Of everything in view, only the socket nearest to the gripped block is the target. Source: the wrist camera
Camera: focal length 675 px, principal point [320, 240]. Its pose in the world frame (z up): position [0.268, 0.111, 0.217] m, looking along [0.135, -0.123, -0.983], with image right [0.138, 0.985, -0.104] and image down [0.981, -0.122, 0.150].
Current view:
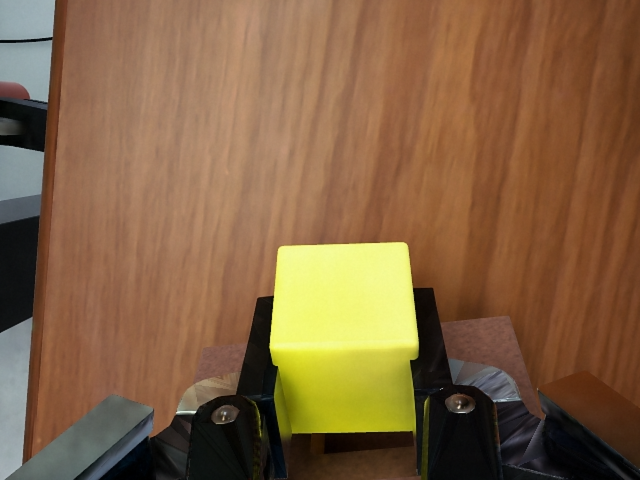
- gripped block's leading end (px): [350, 378]
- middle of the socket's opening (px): [374, 398]
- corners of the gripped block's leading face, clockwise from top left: [292, 331], [407, 328], [417, 434], [284, 435]
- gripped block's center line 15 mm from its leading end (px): [347, 335]
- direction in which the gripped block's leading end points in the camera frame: [0.06, 0.76, 0.65]
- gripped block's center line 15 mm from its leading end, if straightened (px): [340, 328]
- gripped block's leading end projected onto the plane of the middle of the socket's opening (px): [357, 419]
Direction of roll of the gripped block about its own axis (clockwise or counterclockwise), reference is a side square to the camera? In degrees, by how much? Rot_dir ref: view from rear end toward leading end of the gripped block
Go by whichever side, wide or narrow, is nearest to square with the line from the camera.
2° clockwise
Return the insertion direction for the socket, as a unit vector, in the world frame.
[0.92, 0.00, -0.38]
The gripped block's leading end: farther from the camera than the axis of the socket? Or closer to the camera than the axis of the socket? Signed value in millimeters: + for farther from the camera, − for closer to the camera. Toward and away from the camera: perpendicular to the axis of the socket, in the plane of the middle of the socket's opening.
-5.9
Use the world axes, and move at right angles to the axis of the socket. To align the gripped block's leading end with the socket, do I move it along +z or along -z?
-z
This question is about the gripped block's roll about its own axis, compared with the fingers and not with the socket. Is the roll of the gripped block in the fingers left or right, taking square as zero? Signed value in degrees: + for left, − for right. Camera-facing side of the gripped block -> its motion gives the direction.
0
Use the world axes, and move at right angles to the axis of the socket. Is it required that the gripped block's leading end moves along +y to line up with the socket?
yes
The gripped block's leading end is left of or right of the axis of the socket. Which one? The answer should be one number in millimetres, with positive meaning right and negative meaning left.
-4.9
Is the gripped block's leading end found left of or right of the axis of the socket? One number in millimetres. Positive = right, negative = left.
-4.9
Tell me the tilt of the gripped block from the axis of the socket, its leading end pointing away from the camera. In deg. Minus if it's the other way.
11
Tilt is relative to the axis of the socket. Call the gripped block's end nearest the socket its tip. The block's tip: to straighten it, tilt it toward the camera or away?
Toward, by 11°.
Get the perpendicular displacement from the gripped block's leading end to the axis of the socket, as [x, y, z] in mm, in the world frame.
[-2.4, 4.2, -5.9]
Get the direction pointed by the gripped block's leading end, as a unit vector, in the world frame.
[0.84, -0.11, -0.53]
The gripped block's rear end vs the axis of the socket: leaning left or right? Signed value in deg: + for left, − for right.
-5
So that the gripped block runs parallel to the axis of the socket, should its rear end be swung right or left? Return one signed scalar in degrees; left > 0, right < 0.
5
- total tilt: 12°
